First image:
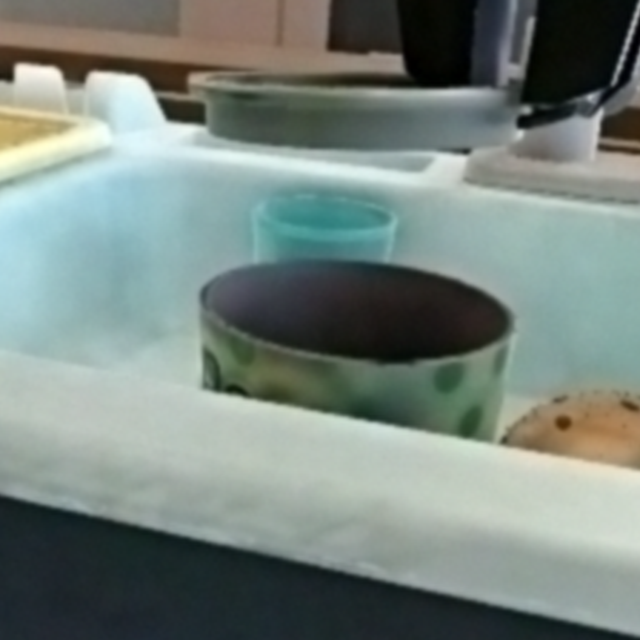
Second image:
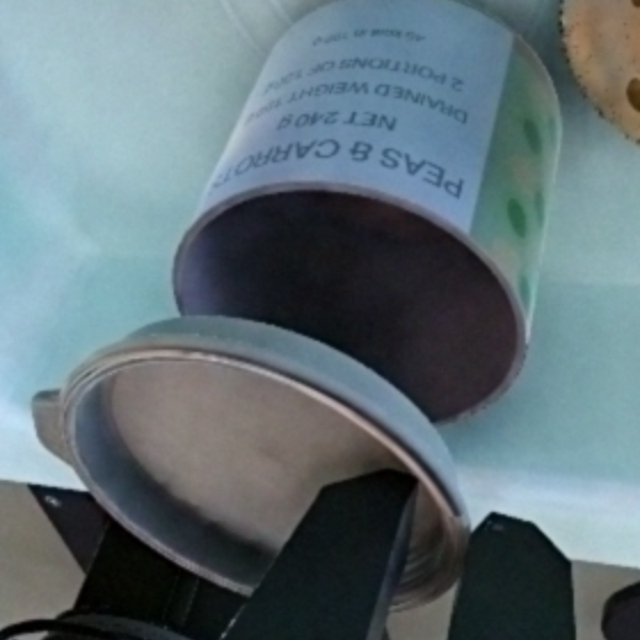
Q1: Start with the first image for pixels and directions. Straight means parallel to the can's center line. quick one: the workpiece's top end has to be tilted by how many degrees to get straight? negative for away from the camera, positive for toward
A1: +3.1°
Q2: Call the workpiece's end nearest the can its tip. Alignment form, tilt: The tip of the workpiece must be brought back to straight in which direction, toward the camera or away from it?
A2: The tip must be brought back 3.1° away from the camera.
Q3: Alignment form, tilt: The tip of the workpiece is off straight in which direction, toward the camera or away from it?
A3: The tip is off straight by 3.1° toward the camera.
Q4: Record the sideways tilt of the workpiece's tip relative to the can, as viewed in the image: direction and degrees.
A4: Right, 3.1°
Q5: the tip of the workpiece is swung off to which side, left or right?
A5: right
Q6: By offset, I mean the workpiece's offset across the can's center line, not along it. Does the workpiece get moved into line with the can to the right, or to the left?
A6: right
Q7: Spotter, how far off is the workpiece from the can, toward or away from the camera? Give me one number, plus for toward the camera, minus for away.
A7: -4.9 mm
